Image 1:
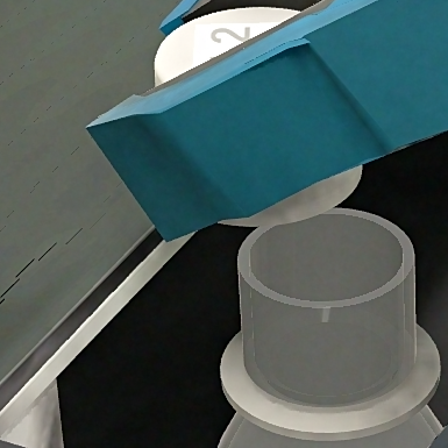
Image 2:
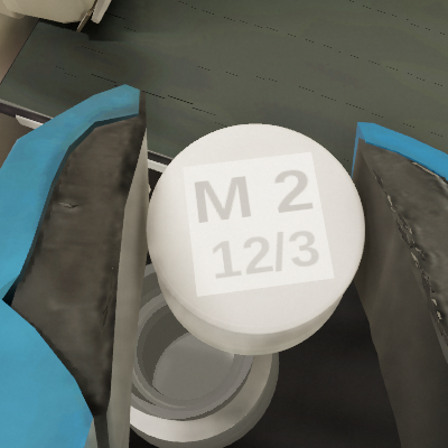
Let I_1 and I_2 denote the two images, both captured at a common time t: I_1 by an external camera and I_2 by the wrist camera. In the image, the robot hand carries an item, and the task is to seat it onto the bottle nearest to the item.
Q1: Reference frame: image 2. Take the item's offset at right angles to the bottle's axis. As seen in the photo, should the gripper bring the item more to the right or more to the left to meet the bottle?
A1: It should bring it more to the left.
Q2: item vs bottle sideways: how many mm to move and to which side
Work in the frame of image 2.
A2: 16.4 mm, left
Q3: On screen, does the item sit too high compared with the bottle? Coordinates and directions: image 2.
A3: Yes
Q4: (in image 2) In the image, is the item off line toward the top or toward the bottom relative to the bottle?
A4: Toward the top
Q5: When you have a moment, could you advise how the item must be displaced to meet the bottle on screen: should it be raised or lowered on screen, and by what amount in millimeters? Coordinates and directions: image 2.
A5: Lowered, 15.4 mm
